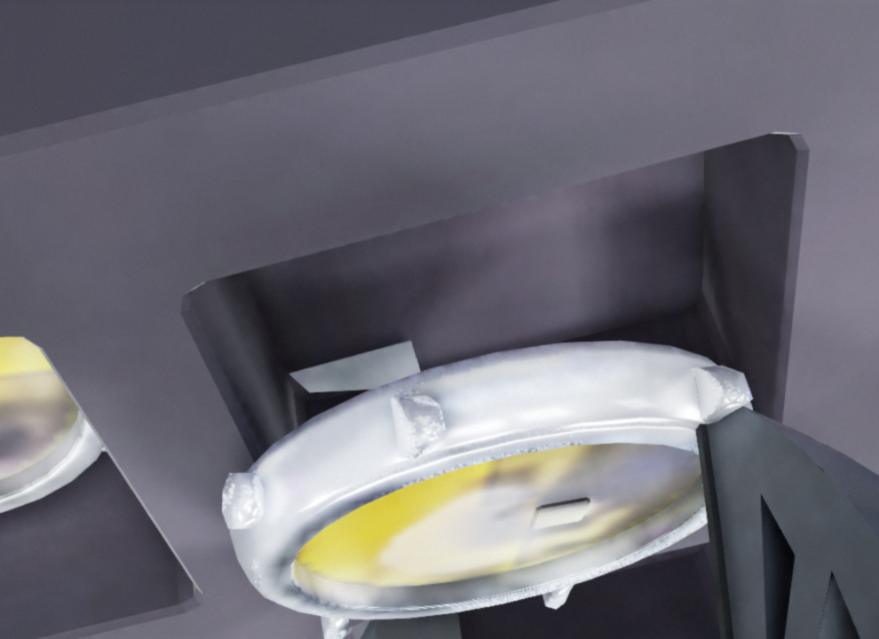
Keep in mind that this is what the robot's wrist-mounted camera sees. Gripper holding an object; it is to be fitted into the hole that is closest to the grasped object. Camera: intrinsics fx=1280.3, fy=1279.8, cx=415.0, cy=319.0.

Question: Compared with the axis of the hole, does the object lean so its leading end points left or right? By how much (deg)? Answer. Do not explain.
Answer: left, 1°

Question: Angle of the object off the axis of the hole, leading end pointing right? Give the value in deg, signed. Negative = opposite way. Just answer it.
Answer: -1

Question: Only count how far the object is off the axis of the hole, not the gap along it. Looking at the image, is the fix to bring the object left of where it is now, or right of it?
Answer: The fix is to bring it right.

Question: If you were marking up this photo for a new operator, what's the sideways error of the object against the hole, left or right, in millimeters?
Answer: Left, 5.0 mm

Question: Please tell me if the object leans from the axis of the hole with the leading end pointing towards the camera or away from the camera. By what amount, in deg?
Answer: towards, 11°

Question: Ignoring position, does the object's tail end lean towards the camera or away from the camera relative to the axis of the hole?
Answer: away

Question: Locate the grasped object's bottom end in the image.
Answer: (486, 459)

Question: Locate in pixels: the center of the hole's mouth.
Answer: (516, 391)

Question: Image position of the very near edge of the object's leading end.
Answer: (455, 351)

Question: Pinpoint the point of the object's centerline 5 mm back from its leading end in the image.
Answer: (497, 502)

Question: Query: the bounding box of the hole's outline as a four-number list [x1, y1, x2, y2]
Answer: [162, 125, 804, 576]

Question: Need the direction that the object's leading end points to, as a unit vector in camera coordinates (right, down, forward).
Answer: [-0.20, -0.86, 0.47]

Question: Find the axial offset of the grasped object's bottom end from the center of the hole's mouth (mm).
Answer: 8.1 mm

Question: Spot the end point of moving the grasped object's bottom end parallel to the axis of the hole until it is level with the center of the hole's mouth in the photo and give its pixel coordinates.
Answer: (472, 398)
